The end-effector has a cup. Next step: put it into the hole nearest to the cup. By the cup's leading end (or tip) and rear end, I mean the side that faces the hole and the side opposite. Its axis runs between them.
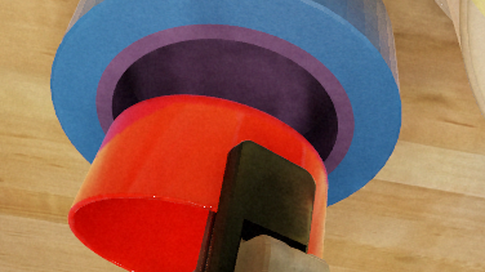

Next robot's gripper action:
Tilt the cup's rear end 5.4° to the right and 9.9° nearer to the camera, pivoting on its leading end. Shift the cup 3.0 mm nearer to the camera. Then guide it straight in.
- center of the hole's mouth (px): (224, 127)
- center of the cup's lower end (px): (220, 153)
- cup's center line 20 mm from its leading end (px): (205, 210)
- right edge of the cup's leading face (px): (319, 177)
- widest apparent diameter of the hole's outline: 227 px
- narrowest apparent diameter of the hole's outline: 152 px
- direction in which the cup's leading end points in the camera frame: [0.20, -0.84, 0.50]
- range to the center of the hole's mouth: 18.6 cm
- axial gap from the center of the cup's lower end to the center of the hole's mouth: 8.2 mm
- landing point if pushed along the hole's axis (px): (223, 133)
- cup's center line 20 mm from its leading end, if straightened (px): (212, 205)
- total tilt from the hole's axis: 11.3°
